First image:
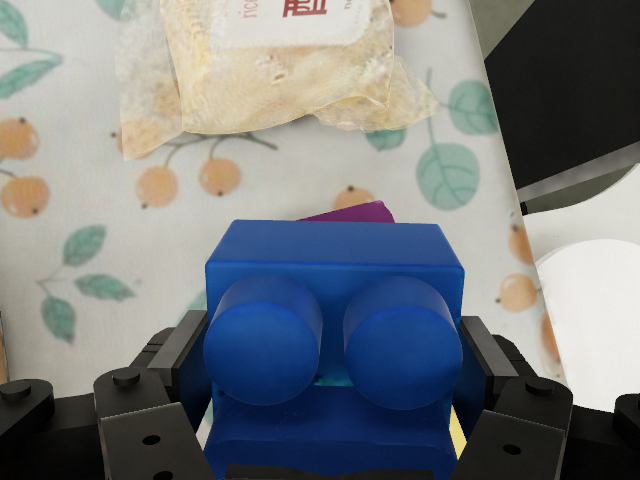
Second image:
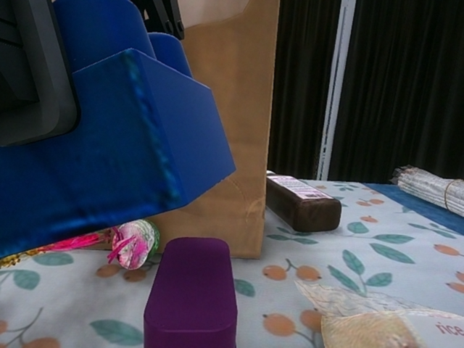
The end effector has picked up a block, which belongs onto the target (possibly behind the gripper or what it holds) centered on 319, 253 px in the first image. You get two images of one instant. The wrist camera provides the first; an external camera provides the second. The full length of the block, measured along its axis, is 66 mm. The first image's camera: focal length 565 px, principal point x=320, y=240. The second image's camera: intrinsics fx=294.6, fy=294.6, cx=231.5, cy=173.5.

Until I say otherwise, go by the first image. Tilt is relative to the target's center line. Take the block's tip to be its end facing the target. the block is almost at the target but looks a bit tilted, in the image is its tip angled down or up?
its tip is angled up.
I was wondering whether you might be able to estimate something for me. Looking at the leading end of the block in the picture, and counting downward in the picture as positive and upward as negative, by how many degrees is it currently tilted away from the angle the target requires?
-22°
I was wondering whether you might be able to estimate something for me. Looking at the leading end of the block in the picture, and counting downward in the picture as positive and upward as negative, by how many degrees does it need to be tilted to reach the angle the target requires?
+22°
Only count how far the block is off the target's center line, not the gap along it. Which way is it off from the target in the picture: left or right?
Right
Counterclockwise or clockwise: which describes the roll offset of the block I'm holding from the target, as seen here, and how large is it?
Clockwise, 15°.
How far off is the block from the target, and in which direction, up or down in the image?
20.7 mm down
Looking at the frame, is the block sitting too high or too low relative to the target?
Too low
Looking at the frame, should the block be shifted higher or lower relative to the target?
Higher
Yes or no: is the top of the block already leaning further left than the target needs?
yes
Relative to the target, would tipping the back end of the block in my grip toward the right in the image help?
Yes
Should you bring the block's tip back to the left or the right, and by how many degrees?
The left, 4°
